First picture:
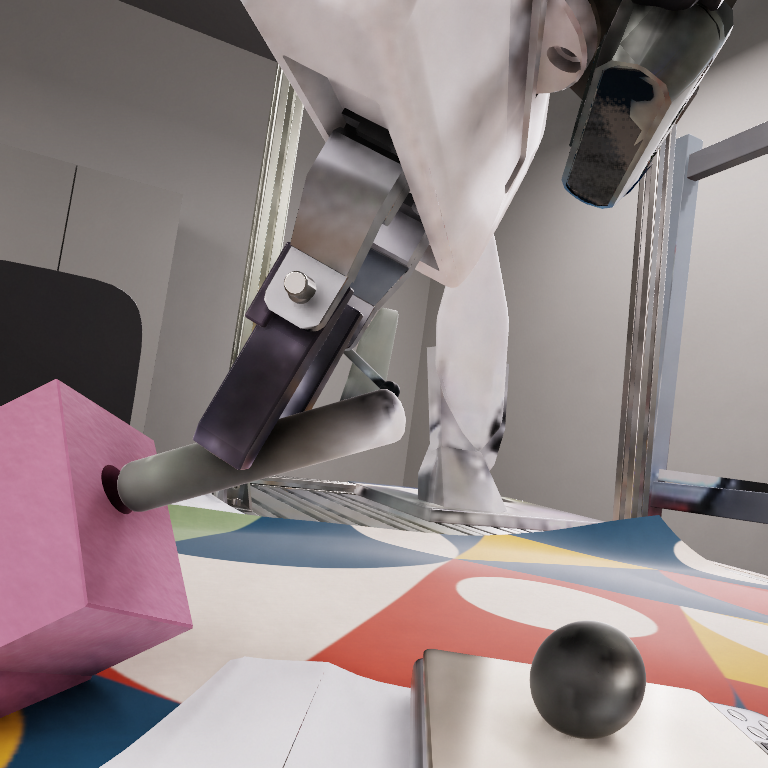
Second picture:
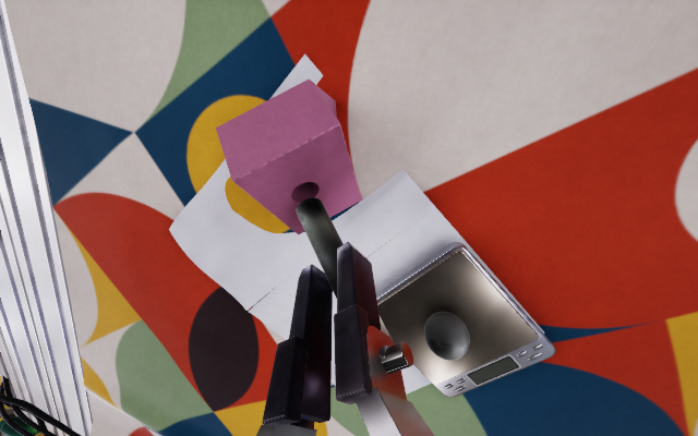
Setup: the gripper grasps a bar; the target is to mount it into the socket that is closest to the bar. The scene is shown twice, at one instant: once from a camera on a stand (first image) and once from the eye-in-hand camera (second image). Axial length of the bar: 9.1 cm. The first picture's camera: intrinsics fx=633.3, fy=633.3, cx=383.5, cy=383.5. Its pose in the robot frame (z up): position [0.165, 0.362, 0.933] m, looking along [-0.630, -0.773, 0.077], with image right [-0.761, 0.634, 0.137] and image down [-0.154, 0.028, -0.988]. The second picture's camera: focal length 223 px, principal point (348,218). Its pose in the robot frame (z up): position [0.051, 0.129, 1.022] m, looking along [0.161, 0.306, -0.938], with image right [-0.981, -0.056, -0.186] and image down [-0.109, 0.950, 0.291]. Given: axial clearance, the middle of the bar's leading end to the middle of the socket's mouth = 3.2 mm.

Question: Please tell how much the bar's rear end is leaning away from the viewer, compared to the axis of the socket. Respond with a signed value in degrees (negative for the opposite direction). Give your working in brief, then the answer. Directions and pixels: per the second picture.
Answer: Leading end at (306,200)
30 mm back along its center line: (328,247)
If it were straight, that would be at (327,244)
The difference has a component of 4.3 px away from the viewer
At about 0.7 px/mm, that's 4.3 / 0.7 = 6.1 mm
Its rear end leans asin(6.1 / 30) = 12° that way, so its leading end points toward the viewer
=> 12

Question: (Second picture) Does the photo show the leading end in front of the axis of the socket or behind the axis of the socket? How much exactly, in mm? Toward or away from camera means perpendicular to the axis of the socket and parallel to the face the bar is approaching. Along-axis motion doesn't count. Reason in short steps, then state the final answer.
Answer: The second picture: leading end at (306,200), socket at (305,192)
The first picture: leading end at (124,490), socket at (118,489)
Let g be the gap along the axis, d the offset away from the second picture's camera, and s the offset to the right in the second picture
s ≈ -1.8 mm
In the second picture it looks 4.3 mm out along the axis: 0.81 g + 0.59 d + 0.01 s = 4.3
In the first picture it looks 1.4 mm out along the axis: 0.89 g - 0.28 d + 0.35 s = 1.4
Solving: g = 3.2 mm, d = 2.9 mm
=> behind, 2.9 mm
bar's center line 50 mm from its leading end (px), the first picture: (271,448)
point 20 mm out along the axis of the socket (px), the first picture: (174,462)
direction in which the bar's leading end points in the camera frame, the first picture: [-0.95, 0.28, 0.16]
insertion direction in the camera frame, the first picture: [-0.90, 0.43, 0.04]
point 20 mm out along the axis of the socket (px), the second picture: (319,220)
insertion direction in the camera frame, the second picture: [-0.45, -0.78, 0.43]
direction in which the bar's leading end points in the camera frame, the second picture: [-0.46, -0.86, 0.24]
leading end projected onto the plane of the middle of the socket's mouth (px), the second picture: (304,196)
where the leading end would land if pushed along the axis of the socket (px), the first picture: (115,494)

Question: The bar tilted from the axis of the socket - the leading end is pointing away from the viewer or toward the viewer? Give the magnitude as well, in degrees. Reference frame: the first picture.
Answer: away, 7 deg

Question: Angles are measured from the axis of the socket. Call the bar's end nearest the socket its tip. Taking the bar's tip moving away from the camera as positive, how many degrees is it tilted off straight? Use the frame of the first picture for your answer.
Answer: 7°
